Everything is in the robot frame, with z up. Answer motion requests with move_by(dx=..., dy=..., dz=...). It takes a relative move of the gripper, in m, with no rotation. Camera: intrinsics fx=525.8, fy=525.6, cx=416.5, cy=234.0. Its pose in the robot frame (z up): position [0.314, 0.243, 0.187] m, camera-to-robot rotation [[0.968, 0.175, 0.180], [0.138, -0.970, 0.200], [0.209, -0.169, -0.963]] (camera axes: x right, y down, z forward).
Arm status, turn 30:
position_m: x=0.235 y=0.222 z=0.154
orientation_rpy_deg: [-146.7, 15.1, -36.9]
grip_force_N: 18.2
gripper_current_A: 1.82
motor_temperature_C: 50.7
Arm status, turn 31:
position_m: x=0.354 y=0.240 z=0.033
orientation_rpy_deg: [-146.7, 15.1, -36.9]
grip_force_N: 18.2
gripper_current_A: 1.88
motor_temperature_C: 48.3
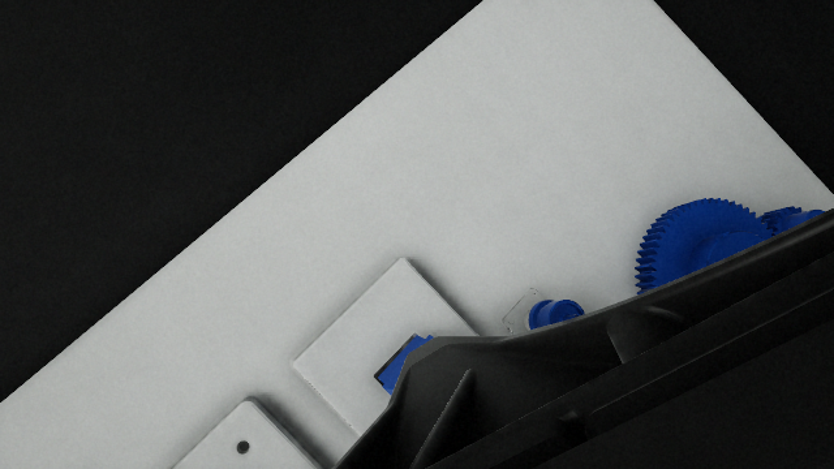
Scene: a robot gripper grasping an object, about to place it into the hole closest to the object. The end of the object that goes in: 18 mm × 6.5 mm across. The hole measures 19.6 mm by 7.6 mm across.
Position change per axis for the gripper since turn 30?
x=0.119 y=0.018 z=-0.121
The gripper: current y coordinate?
0.240
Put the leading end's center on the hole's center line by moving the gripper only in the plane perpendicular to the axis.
move_by(dx=0.000, dy=0.000, dz=0.000)
